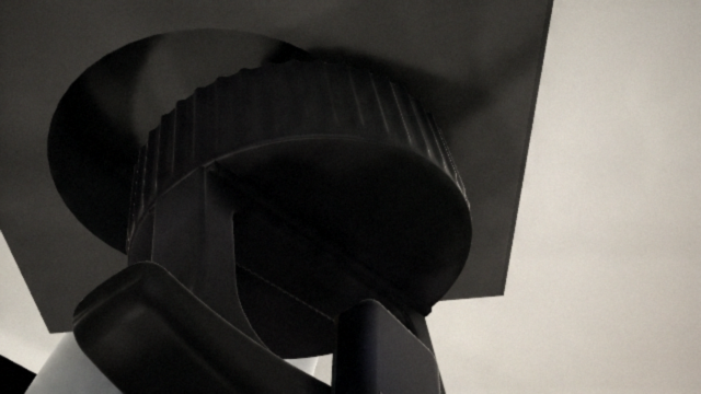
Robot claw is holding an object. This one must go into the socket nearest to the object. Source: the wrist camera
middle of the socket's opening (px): (219, 169)
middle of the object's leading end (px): (293, 185)
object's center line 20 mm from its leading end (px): (304, 255)
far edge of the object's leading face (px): (289, 282)
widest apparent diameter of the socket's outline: 334 px
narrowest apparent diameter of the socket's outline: 246 px
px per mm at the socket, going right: 4.6
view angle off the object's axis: 45.5°
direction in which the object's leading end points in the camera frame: [-0.15, -0.72, 0.68]
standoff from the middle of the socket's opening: 6 mm
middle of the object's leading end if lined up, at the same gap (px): (218, 187)
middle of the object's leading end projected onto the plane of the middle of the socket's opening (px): (292, 167)

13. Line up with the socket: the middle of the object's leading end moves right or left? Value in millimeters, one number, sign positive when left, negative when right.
16

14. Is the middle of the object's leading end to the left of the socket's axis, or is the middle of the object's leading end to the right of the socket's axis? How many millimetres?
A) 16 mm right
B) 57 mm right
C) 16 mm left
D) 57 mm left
A

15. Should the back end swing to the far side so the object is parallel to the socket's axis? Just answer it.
no

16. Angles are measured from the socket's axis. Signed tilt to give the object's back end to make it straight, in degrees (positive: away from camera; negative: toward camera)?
-1.8°

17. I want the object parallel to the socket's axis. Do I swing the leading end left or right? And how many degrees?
3.9° right
